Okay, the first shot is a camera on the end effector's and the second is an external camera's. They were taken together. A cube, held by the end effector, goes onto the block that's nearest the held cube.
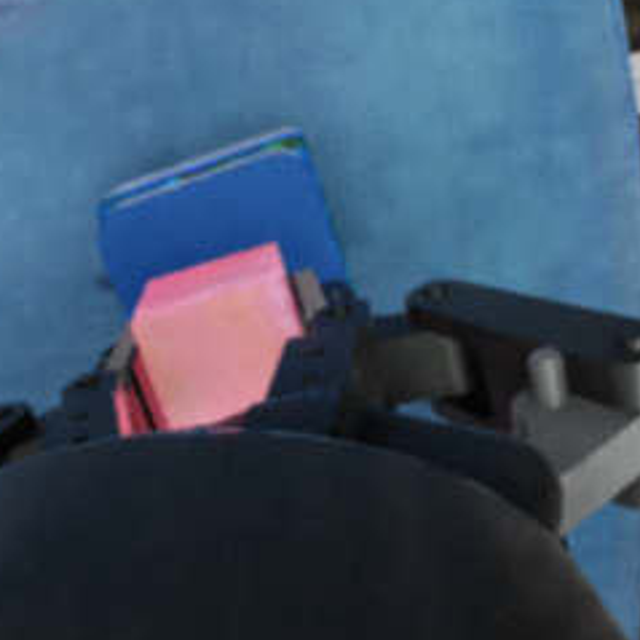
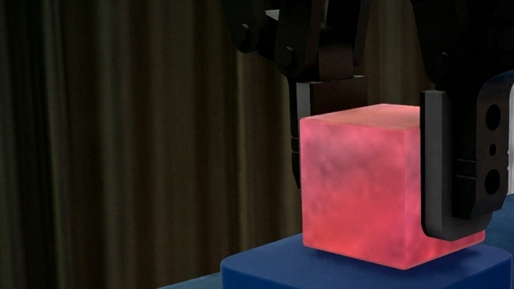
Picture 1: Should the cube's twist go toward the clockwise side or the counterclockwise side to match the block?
counterclockwise
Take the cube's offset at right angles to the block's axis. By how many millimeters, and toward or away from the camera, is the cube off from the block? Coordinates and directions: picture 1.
8.8 mm away from the camera.
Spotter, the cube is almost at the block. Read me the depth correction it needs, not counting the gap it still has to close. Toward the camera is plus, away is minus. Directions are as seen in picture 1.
+8.8 mm
